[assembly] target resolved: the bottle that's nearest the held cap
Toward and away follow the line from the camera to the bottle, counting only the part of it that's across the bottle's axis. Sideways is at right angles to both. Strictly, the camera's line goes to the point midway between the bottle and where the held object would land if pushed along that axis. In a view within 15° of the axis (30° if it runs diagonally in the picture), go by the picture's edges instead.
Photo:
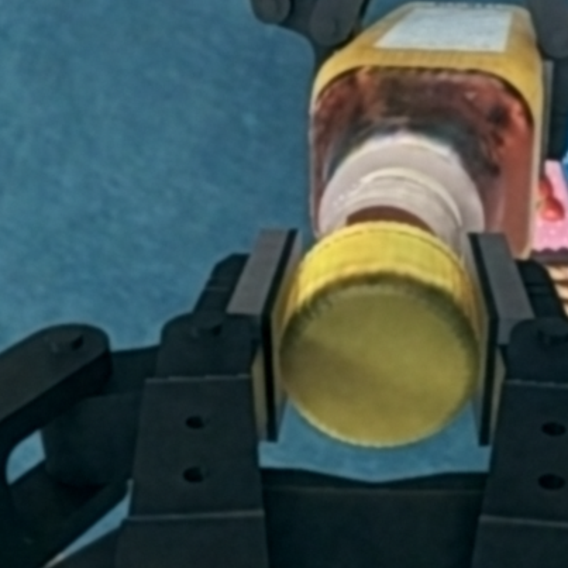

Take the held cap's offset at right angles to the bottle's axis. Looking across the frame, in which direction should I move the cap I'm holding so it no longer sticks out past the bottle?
To the left.
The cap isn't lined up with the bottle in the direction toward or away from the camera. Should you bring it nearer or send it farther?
Nearer
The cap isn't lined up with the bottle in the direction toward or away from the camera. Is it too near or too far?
Too far
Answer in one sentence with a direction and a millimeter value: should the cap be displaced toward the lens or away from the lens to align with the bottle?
It should be displaced 1.6 mm toward the lens.
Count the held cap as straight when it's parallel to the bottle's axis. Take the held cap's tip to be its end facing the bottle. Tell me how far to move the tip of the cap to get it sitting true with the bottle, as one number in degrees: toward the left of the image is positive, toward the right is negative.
-10°
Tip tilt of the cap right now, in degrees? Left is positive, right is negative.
+10°
